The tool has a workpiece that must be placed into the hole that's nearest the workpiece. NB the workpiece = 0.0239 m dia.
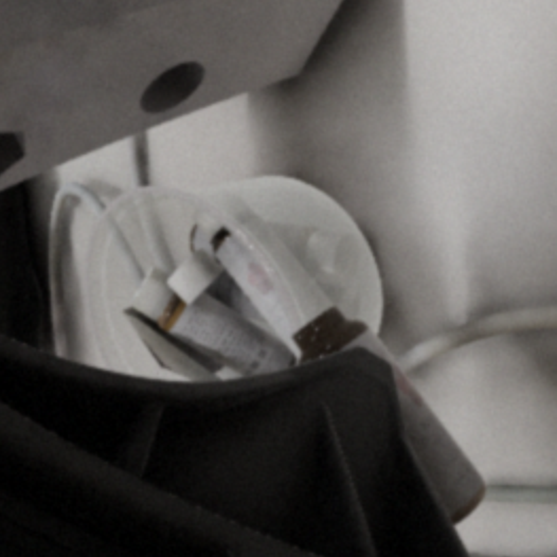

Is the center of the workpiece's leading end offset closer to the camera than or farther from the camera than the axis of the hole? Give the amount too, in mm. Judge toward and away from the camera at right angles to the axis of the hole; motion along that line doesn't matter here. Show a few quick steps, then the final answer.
Leading end at (313, 321), hole at (172, 88)
Gap along the axis ≈ 88.4 mm
Pushed straight in, it lands at (154, 90)
Its miss has a component of 8.5 px closer to the camera
Scale that way ≈ 1.45 px/mm
Offset = 8.5 / 1.45 = 5.9 mm
Final answer: Closer, 5.9 mm
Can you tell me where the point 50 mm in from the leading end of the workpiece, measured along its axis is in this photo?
(416, 459)
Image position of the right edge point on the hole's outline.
(203, 67)
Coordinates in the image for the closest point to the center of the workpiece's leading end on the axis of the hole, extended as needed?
(329, 310)
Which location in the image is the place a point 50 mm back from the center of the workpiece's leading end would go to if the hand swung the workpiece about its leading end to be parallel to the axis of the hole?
(415, 459)
